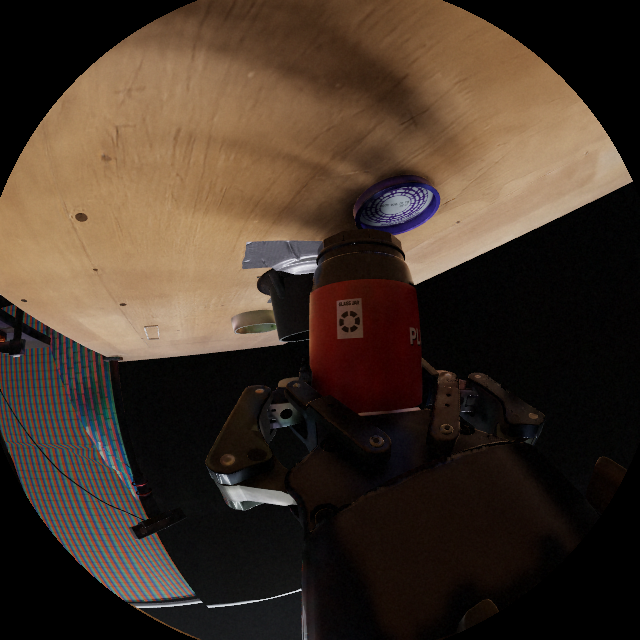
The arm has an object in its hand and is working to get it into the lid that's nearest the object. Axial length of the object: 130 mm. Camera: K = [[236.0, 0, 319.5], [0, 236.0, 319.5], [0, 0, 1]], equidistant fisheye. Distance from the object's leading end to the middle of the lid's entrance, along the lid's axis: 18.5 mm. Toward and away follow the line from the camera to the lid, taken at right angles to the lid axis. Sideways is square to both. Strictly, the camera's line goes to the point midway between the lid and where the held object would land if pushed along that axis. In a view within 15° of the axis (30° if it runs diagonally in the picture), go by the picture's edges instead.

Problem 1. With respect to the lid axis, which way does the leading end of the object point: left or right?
right

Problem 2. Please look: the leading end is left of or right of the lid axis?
left

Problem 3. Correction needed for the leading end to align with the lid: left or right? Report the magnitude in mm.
right, 36.0 mm
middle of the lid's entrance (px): (398, 213)
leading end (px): (359, 249)
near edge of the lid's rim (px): (394, 189)
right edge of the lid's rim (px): (436, 202)
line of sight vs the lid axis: 60 degrees
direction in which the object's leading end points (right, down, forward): [-0.01, -0.99, 0.17]
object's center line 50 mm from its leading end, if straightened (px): (378, 316)
